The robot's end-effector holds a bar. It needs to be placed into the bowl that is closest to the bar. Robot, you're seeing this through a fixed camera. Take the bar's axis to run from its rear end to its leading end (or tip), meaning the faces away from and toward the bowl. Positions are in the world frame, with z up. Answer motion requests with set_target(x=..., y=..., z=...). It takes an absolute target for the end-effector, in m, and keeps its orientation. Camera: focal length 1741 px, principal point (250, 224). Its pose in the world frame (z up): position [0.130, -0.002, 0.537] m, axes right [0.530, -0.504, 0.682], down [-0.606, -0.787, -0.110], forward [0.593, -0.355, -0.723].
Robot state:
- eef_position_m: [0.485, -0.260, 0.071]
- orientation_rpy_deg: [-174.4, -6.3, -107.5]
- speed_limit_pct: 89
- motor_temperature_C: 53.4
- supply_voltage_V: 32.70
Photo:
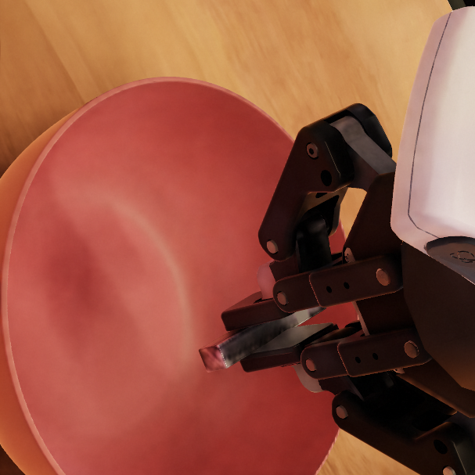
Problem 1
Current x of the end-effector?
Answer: 0.485
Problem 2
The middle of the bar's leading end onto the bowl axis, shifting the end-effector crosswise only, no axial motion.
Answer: set_target(x=0.472, y=-0.238, z=0.071)
